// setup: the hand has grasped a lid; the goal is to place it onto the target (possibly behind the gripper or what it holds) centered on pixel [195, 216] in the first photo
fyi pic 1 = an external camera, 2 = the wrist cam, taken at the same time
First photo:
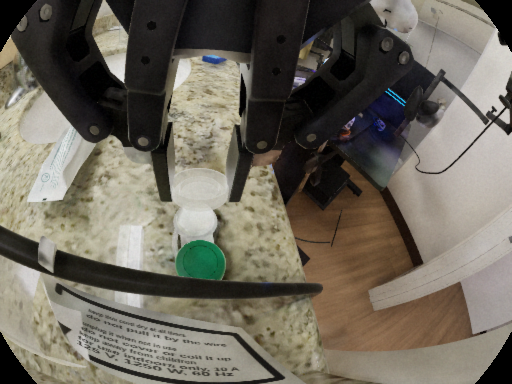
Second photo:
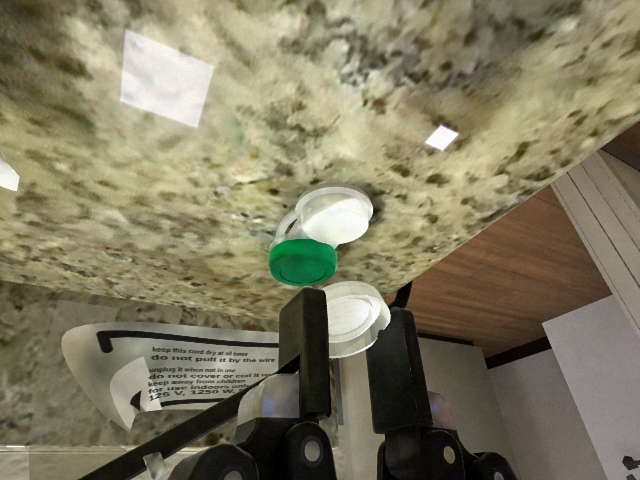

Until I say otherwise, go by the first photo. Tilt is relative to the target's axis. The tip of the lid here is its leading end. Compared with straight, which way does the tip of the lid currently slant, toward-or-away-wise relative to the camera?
Toward the camera

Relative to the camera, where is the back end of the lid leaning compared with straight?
Away from the camera

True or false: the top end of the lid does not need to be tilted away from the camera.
True

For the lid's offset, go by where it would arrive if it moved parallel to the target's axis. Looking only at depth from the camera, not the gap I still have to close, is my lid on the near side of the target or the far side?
It's on the near side.

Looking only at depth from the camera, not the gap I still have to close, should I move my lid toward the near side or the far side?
Toward the far side.

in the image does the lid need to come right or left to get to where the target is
left
